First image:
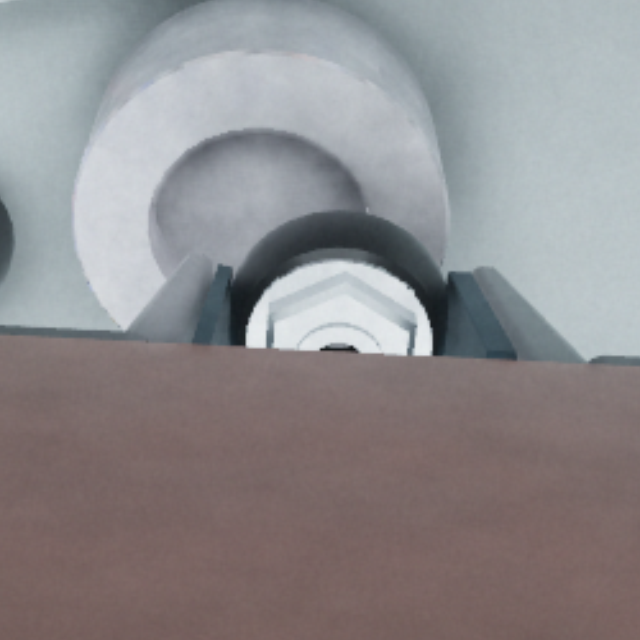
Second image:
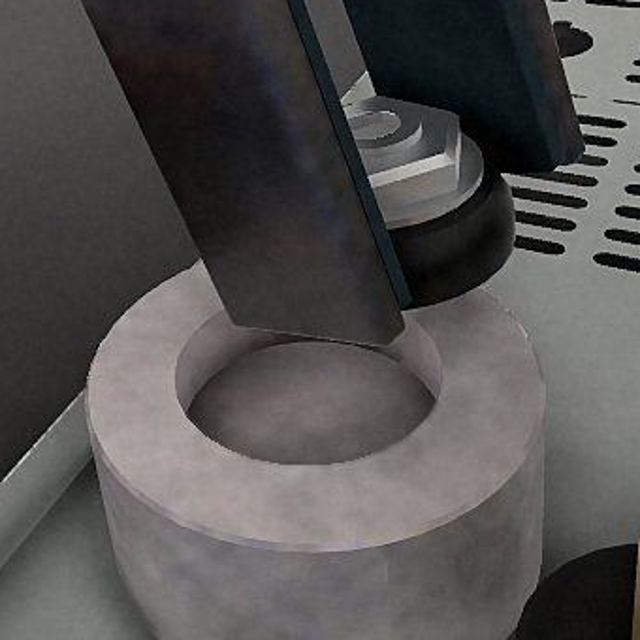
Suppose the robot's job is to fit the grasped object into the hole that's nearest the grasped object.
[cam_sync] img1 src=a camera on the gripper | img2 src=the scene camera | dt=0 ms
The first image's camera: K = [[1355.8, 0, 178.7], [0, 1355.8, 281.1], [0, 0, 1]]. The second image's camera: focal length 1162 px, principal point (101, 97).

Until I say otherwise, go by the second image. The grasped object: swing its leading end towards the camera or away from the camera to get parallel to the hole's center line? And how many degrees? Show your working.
If it were straight, the grasped object would be seen about 56° from end-on
It's seen about 57° from end-on
Its tail end leans 57 - 56 = 1° away from the camera, so its leading end points towards the camera
Final answer: away, 1°
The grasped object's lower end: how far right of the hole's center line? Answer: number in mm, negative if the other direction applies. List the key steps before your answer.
Leading end at (383, 235), hole at (305, 368)
Gap along the axis ≈ 14.3 mm
Pushed straight in, it lands at (388, 331)
Its miss has a component of 85.6 px right
Scale that way ≈ 8.32 px/mm
Offset = 85.6 / 8.32 = 10.3 mm
Final answer: 10.3
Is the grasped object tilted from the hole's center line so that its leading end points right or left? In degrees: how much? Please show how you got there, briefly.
Leading end at (383, 235)
10 mm back along its center line: (374, 163)
If it were straight, that would be at (379, 163)
The difference has a component of 5.1 px left
At about 8.92 px/mm, that's 5.1 / 8.92 = 0.6 mm
Its tail end leans asin(0.6 / 10) = 3° that way, so its leading end points right
Final answer: right, 3°
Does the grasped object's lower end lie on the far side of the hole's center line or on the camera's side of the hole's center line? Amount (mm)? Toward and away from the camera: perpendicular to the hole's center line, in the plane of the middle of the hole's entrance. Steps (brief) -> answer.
The second image: leading end at (383, 235), hole at (305, 368)
The first image: leading end at (337, 310), hole at (258, 230)
Let g be the gap along the axis, d the offset away from the second image's camera, and s the offset to the right in the second image
s ≈ 10.3 mm
In the second image it looks 14.7 mm out along the axis: 0.76 g + 0.65 d - 0.03 s = 14.7
In the first image it looks 10.2 mm out along the axis: 0.47 g - 0.56 d + 0.69 s = 10.2
Solving: g = 14.2 mm, d = 6.4 mm
Final answer: far side, 6.4 mm
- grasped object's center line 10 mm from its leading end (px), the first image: (338, 346)
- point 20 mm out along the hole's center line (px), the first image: (253, 301)
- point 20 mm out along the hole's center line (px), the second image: (292, 230)
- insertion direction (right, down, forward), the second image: [0.15, 0.88, 0.44]
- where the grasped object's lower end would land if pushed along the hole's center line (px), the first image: (335, 259)
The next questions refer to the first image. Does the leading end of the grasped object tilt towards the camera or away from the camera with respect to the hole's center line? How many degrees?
away, 3°
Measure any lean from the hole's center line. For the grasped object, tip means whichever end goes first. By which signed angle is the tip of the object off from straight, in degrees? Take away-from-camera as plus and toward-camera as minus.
+3°
